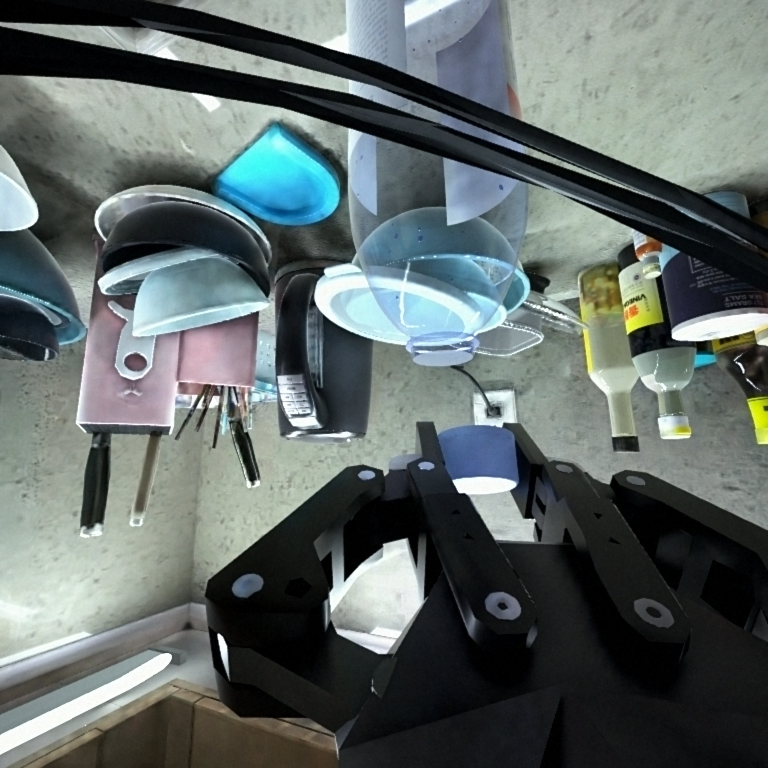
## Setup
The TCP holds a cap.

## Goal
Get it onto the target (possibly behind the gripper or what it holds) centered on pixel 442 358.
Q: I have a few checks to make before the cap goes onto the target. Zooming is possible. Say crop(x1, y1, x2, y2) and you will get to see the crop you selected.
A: crop(340, 290, 600, 550)
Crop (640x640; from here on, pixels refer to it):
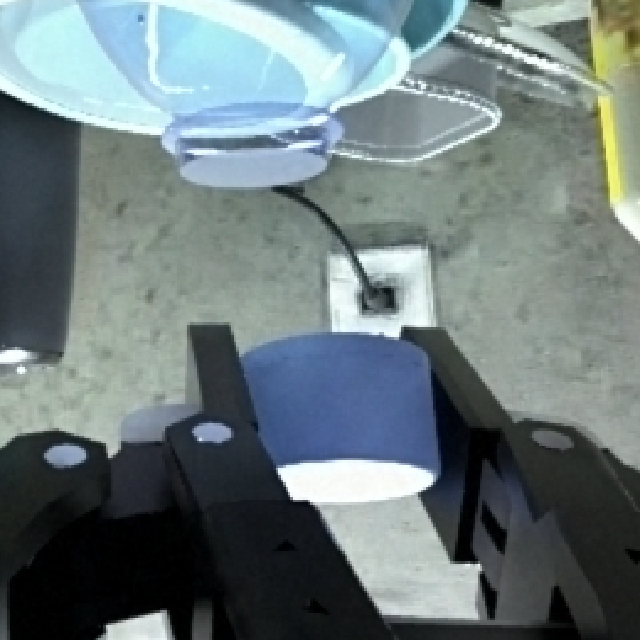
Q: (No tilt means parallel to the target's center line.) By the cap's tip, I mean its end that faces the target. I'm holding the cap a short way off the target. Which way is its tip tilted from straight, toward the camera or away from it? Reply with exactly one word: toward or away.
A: away
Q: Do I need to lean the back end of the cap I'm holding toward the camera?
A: No.
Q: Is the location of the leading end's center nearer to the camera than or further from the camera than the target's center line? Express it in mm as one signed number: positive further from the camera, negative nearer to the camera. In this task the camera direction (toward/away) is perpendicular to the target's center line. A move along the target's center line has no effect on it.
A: -2
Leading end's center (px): (329, 365)
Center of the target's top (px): (252, 169)
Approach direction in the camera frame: [-0.01, -0.98, 0.21]
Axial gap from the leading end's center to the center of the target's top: 33 mm
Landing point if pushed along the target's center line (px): (316, 161)
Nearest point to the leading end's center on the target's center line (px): (261, 368)
